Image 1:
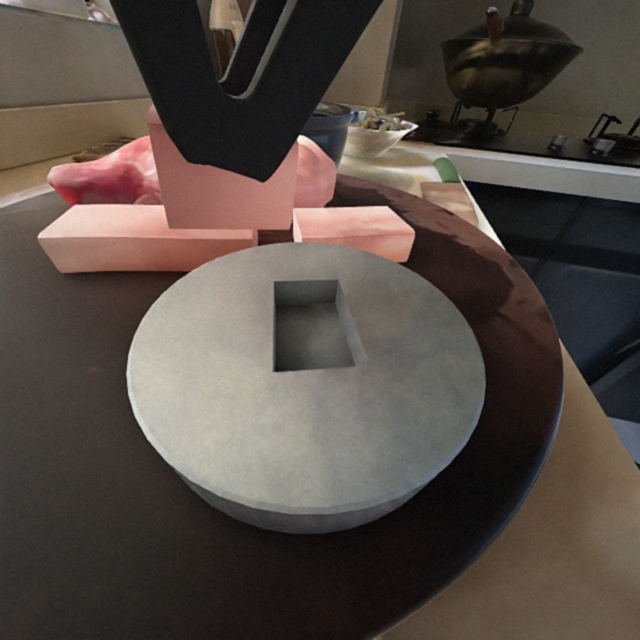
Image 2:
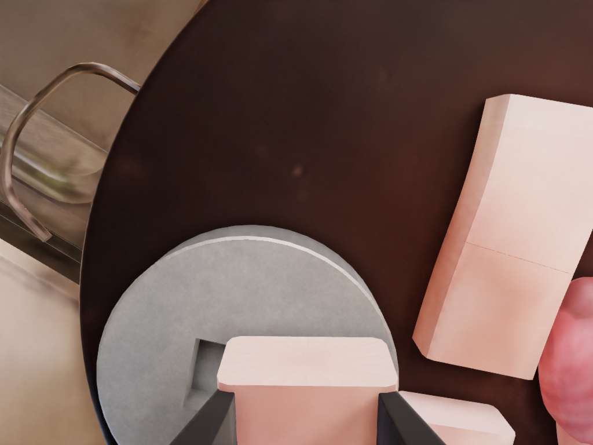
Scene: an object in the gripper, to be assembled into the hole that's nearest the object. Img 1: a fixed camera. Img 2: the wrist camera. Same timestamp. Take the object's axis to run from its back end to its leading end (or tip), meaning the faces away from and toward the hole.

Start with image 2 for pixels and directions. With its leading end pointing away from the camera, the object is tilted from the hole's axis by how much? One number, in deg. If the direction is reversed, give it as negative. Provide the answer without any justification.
-7
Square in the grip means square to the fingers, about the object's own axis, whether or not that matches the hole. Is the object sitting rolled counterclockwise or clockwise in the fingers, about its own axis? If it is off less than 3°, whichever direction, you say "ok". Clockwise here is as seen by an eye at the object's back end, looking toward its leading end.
ok
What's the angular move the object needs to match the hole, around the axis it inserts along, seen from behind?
13 degrees clockwise
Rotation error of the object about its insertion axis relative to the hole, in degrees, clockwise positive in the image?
-13
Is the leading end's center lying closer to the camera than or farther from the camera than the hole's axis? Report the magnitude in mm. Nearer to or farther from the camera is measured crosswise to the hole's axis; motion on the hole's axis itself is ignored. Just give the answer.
Closer, 21.6 mm
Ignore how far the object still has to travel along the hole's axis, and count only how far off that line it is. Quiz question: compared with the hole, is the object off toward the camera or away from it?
Toward it
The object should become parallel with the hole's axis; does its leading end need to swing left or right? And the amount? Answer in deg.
0°
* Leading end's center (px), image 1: (223, 201)
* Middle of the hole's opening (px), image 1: (313, 317)
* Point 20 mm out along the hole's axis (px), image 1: (316, 261)
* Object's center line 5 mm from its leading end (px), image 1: (222, 180)
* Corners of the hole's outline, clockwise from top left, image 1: (271, 281), (340, 279), (369, 365), (272, 372)
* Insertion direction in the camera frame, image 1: [-0.06, 0.73, 0.68]
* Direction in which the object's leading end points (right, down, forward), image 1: [-0.17, 0.74, 0.65]
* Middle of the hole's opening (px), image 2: (247, 384)
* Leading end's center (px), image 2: (306, 377)
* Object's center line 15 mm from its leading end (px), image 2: (307, 419)
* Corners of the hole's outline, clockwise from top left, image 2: (195, 338), (314, 362), (297, 429), (182, 407)
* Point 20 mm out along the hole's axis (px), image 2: (239, 422)
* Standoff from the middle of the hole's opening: 29.7 mm
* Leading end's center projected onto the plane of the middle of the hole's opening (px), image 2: (304, 329)
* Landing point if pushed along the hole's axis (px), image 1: (239, 291)
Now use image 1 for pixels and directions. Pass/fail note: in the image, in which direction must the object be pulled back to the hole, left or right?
Right
